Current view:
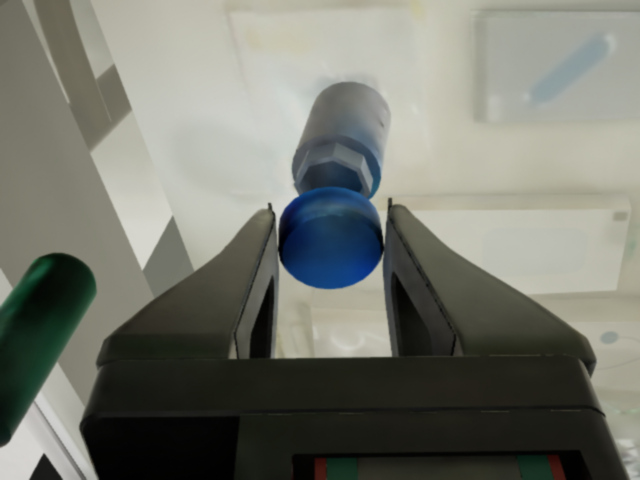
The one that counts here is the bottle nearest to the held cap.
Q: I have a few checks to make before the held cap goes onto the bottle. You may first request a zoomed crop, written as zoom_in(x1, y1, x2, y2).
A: zoom_in(260, 100, 460, 300)
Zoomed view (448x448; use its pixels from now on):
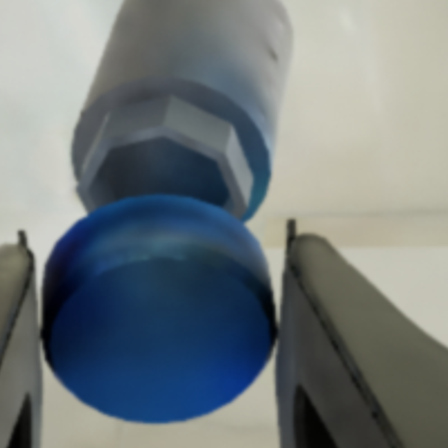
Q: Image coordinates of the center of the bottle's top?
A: x=161, y=198
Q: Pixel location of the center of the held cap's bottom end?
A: x=155, y=287
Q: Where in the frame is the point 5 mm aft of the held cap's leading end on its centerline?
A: x=158, y=315
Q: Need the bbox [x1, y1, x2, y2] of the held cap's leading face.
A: [41, 194, 270, 372]
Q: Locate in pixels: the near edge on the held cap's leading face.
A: x=180, y=195
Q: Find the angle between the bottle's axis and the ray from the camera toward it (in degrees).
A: 36
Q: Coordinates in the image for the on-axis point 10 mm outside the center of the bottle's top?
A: x=147, y=248
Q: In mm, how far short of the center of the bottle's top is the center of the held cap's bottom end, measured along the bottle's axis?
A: 14.6 mm
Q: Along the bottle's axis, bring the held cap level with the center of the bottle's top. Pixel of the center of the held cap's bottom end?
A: x=175, y=212
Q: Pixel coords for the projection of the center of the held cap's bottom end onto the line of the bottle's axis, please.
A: x=140, y=273
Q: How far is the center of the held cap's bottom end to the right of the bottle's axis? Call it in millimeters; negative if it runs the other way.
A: 2.1
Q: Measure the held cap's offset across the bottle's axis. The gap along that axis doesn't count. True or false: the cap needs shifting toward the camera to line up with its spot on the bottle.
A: True
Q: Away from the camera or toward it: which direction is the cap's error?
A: Away from the camera.
